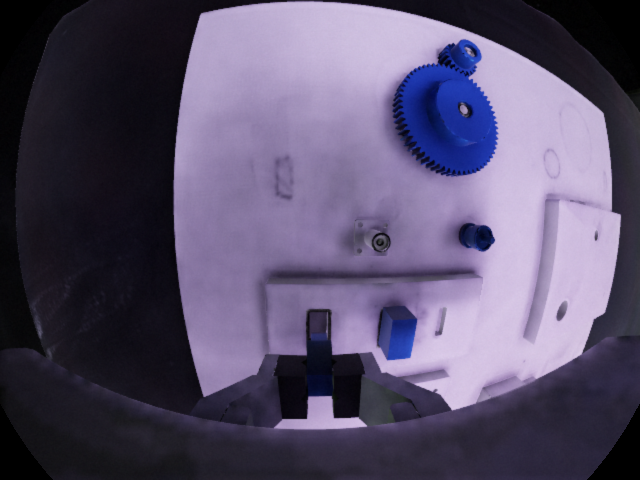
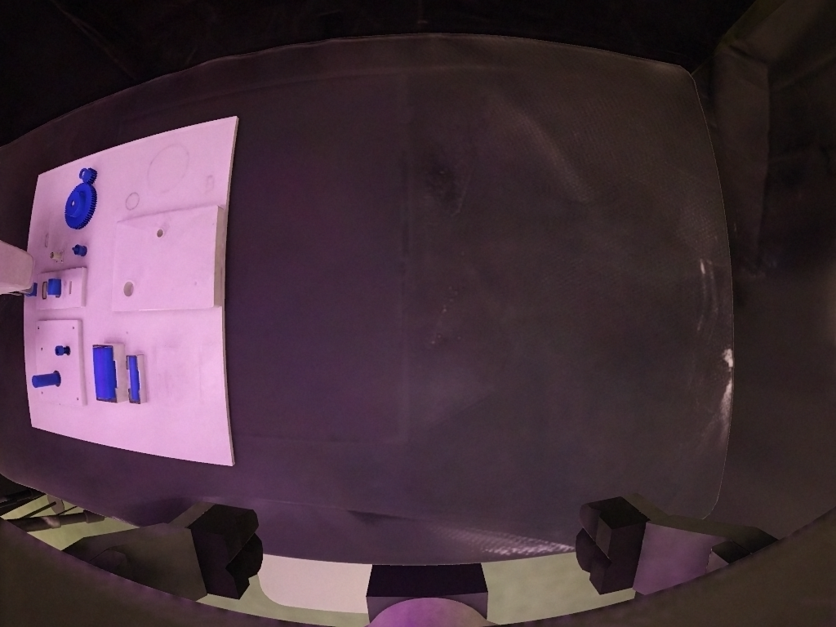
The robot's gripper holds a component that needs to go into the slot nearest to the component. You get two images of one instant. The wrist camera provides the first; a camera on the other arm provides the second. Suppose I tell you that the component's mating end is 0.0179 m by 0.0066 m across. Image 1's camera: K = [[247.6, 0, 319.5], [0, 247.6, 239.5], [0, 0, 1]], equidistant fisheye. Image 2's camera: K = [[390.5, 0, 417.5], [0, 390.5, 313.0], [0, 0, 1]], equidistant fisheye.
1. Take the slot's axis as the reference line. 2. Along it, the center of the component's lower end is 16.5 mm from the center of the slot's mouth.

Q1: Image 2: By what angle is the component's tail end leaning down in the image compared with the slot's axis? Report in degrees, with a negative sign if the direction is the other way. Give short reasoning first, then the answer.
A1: Leading end at (35, 289)
10 mm back along its center line: (30, 288)
If it were straight, that would be at (30, 289)
The difference has a component of 0.5 px up in the image
At about 0.76 px/mm, that's 0.5 / 0.76 = 0.7 mm
Its tail end leans asin(0.7 / 10) = 4° that way, so its leading end points down in the image
So: -4
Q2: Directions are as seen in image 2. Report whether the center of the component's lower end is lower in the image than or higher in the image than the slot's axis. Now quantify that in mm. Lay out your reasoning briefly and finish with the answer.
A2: Leading end at (35, 289), slot at (44, 290)
Gap along the axis ≈ 16.5 mm
Pushed straight in, it lands at (44, 290)
Its miss has a component of 0.4 px down in the image
Scale that way ≈ 0.73 px/mm
Offset = 0.4 / 0.73 = 0.5 mm
So: Lower, 0.5 mm
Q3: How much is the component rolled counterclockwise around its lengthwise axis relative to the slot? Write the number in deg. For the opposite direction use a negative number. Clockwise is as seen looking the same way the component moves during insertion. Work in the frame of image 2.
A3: 3
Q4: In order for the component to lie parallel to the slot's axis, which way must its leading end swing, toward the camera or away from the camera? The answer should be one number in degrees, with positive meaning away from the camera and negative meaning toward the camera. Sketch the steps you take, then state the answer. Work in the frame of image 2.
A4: If it were straight, the component would be seen about 57° from end-on
It's seen about 59° from end-on
Its tail end leans 59 - 57 = 2° away from the camera, so its leading end points toward the camera
So: 2
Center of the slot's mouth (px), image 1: (318, 331)
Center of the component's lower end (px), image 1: (319, 350)
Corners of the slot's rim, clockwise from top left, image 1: (309, 312), (328, 312), (327, 348), (309, 348)
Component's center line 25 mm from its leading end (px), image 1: (320, 385)
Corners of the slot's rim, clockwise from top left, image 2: (43, 283), (46, 282), (45, 297), (42, 298)
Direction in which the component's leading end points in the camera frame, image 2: [0.03, 0.09, 1.00]
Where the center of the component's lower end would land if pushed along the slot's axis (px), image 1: (318, 332)
